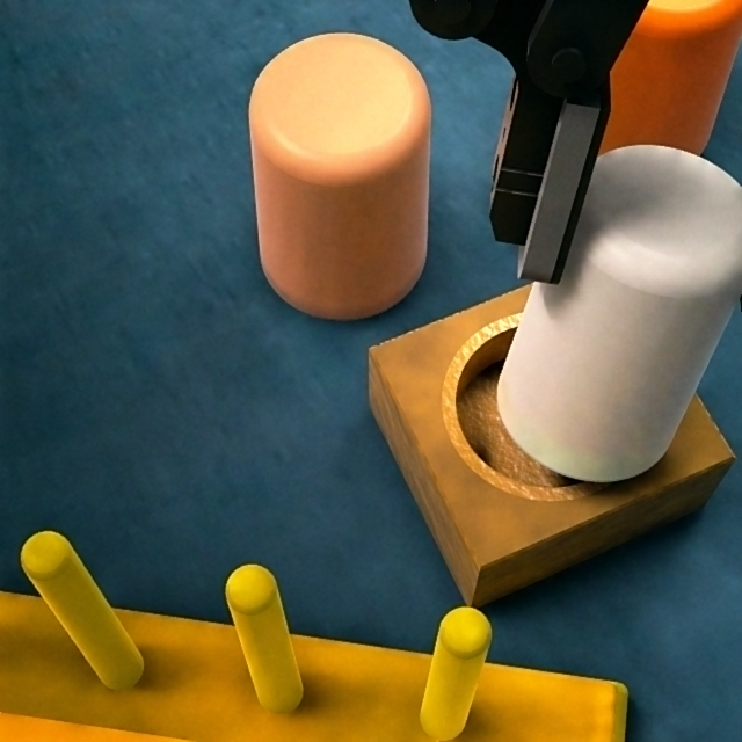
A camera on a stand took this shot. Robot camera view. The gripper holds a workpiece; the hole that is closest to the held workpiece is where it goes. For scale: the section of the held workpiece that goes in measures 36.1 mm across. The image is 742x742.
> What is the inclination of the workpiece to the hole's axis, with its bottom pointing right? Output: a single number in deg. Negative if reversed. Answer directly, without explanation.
-2.3
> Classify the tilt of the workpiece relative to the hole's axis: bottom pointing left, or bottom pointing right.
Left
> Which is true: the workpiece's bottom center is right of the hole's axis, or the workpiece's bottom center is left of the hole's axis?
Right
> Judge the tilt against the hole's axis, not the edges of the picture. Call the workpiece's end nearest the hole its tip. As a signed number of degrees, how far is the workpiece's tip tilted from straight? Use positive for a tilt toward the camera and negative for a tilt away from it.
+13.4°
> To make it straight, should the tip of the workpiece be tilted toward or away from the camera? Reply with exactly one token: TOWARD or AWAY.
AWAY
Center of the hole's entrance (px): [545, 402]
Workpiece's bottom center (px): [585, 406]
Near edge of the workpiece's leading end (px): [565, 476]
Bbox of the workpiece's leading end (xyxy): [496, 336, 673, 482]
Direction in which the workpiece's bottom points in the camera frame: [-0.11, 0.61, 0.78]
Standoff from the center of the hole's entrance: 4.2 mm
